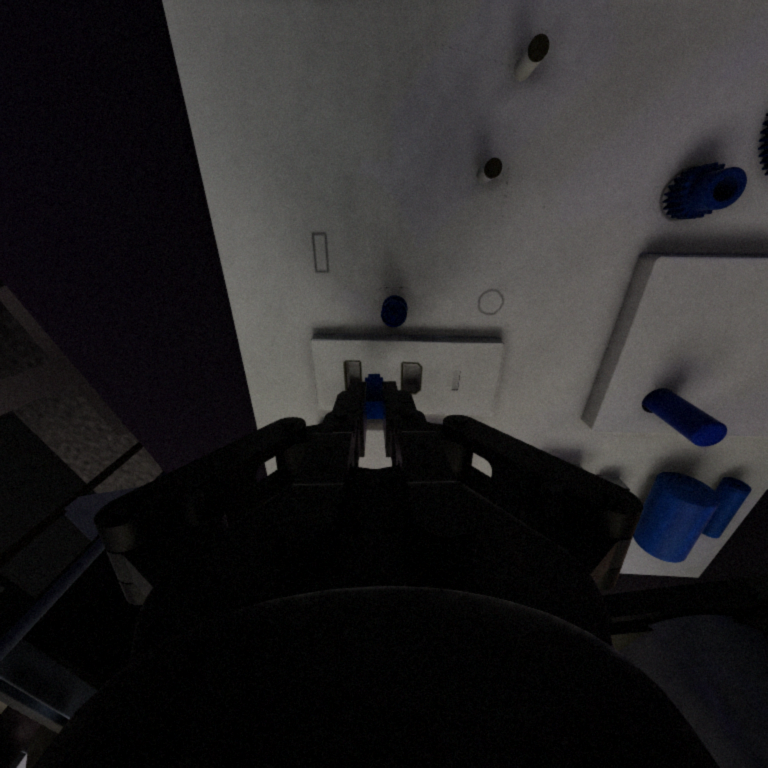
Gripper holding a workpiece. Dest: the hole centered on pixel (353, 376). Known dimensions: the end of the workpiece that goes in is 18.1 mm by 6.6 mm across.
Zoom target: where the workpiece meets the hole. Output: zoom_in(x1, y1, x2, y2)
zoom_in(300, 330, 420, 450)
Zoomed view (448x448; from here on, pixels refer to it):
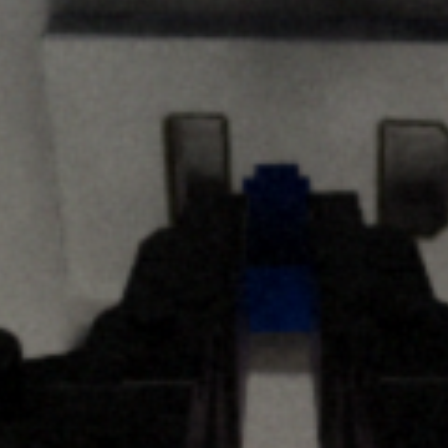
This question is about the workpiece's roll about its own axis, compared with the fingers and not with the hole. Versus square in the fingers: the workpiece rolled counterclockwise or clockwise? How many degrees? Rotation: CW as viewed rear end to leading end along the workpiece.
counterclockwise, 3°
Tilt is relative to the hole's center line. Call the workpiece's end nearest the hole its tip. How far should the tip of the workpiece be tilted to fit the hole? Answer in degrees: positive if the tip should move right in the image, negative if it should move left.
+4°
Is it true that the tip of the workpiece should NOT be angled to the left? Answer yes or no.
yes
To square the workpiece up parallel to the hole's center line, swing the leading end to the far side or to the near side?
near side
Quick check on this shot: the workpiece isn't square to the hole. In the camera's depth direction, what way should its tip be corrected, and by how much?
Toward the camera, 5°
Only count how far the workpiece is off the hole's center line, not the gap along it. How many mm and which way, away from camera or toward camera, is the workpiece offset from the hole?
8.2 mm toward the camera.
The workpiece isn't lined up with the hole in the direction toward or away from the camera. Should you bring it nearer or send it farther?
Farther
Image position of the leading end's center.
x=280, y=218
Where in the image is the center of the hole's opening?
x=198, y=174
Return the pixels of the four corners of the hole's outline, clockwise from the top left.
x=170, y=118, x=221, y=119, x=226, y=226, x=177, y=225
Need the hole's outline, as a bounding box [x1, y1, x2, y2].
[170, 118, 226, 226]
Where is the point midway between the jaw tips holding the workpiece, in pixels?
x=279, y=278
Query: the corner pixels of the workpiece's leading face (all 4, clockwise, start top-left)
x=254, y=164, x=298, y=161, x=305, y=270, x=263, y=273
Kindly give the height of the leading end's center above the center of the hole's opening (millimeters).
23.8 mm
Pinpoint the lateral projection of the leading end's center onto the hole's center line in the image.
x=176, y=241
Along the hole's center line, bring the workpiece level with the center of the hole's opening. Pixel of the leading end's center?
x=291, y=152
